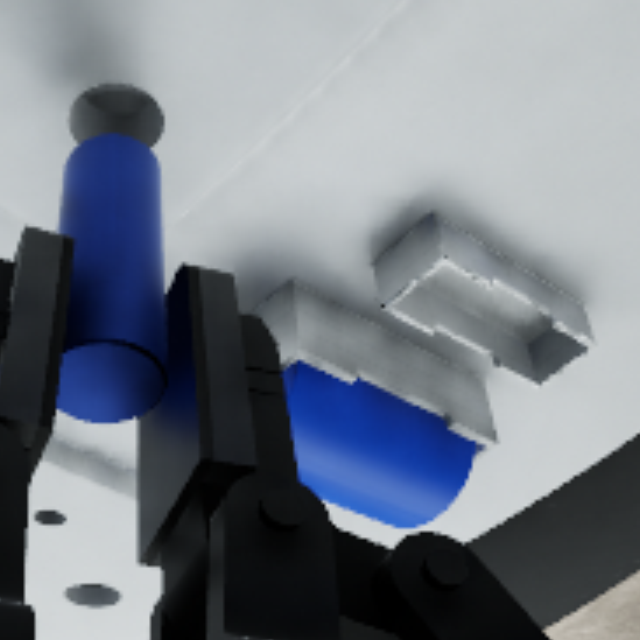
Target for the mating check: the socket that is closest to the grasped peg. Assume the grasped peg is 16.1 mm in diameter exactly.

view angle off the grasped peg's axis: 34°
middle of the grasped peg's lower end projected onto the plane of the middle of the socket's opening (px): x=116, y=123
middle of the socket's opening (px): x=115, y=122
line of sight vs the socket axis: 38°
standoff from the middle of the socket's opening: 1.35 cm
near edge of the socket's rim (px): x=118, y=83
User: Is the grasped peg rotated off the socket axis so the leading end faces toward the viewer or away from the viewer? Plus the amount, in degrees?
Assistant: 6° away
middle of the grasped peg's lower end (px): x=112, y=173
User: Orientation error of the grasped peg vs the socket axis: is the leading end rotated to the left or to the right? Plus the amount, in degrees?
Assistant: 2° left
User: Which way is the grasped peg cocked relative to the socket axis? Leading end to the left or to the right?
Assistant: left
